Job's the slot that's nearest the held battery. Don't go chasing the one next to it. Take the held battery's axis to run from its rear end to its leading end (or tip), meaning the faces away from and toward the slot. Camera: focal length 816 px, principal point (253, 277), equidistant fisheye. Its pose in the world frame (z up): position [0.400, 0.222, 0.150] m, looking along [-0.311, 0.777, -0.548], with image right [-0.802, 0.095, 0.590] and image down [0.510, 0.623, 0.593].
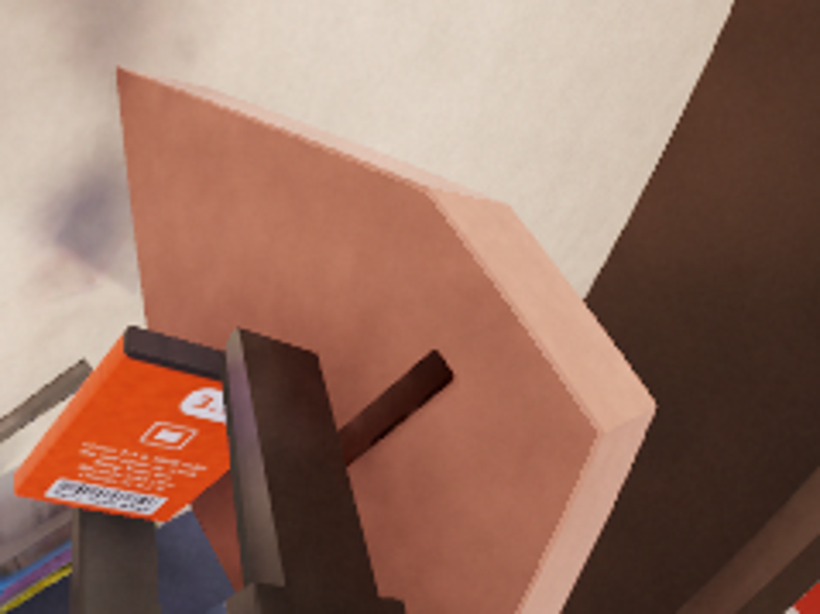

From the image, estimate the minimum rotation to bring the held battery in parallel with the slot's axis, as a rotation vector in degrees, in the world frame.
[-15, -17, 3]

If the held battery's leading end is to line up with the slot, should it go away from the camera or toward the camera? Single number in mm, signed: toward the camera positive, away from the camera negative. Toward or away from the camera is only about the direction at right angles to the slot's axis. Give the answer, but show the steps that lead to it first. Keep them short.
Leading end at (230, 456), slot at (341, 450)
Gap along the axis ≈ 4.6 mm
Pushed straight in, it lands at (246, 453)
Its miss has a component of 92.2 px away from the camera
Scale that way ≈ 4.13 px/mm
Offset = 92.2 / 4.13 = 22.3 mm
Answer: +22.3

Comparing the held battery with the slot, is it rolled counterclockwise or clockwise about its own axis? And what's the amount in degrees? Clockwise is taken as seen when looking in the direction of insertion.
3 deg clockwise

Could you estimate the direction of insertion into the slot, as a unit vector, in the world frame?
[-0.76, 0.65, 0.00]

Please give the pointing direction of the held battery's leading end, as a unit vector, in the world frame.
[-0.67, 0.63, 0.39]

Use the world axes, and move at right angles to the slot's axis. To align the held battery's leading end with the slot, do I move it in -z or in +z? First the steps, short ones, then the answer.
Move down in the image ≈ 3.4 mm, along [0.38, 0.44, 0.81]
Move away from the camera ≈ -22.3 mm, along [0.52, 0.62, -0.58]
z: 3.4 × 0.81 + -22.3 × -0.58 = 15.7 mm
Answer: +z

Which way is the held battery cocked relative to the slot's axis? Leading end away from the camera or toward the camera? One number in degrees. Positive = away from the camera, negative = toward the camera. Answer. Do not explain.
-12

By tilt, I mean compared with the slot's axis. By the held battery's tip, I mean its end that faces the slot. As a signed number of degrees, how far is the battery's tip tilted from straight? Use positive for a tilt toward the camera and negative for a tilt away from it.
+12°

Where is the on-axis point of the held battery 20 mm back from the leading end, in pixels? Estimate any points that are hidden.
(135, 436)

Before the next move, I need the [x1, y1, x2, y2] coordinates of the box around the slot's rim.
[246, 346, 456, 533]

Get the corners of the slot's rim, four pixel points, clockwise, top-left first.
(246, 506), (435, 346), (456, 377), (261, 533)

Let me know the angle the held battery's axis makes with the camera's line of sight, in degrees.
59

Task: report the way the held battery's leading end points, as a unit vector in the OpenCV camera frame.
[0.83, 0.28, 0.49]

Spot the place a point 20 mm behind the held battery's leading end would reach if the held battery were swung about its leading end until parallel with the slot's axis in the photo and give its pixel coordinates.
(149, 473)
